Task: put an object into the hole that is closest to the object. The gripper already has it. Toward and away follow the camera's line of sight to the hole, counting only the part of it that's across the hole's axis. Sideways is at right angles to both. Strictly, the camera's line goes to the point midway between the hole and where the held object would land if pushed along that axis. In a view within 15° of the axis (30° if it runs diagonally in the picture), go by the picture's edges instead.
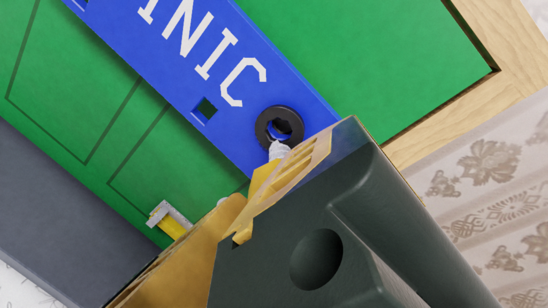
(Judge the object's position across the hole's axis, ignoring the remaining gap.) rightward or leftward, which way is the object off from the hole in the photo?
rightward
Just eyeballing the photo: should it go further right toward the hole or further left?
It should go further left.
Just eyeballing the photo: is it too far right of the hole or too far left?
It's too far right.
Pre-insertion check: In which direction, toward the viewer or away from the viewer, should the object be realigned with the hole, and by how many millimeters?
Toward the viewer, 6.5 mm
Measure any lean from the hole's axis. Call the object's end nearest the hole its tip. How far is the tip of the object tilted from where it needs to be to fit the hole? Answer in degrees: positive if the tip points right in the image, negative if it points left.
-15°
